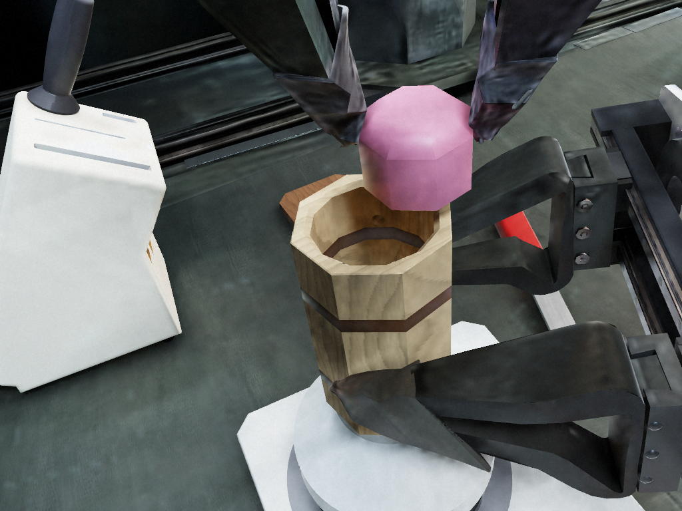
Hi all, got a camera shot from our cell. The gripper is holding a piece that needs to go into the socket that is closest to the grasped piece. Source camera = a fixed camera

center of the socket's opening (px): [371, 219]
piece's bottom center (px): [419, 186]
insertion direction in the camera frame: [0.11, 0.74, 0.67]
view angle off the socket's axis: 51°
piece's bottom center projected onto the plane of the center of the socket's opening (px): [419, 205]
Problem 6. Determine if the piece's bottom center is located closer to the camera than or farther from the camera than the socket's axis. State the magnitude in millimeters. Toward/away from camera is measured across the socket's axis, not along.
4.6 mm farther
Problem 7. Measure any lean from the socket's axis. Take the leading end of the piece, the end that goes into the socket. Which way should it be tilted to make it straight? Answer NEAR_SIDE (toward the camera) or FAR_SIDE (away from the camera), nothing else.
NEAR_SIDE
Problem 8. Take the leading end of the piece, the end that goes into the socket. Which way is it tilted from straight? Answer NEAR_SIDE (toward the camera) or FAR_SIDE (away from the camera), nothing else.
FAR_SIDE
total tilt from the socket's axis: 6°
